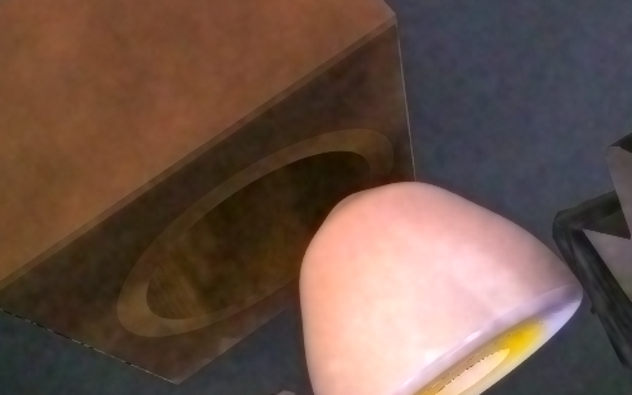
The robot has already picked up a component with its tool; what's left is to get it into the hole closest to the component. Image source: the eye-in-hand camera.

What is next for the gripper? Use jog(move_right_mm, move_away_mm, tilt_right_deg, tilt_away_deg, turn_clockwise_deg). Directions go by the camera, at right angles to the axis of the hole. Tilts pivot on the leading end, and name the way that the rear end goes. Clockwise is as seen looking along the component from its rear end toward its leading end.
jog(-13.5, 0.6, 2, 2, 0)
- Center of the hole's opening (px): [263, 239]
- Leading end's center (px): [345, 202]
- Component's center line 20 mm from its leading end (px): [420, 309]
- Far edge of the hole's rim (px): [292, 270]
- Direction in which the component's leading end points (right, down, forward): [-0.51, -0.73, 0.46]
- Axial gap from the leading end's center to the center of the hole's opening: 3.0 mm
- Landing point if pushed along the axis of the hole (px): [334, 187]
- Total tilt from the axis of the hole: 3°
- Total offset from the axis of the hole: 13.5 mm
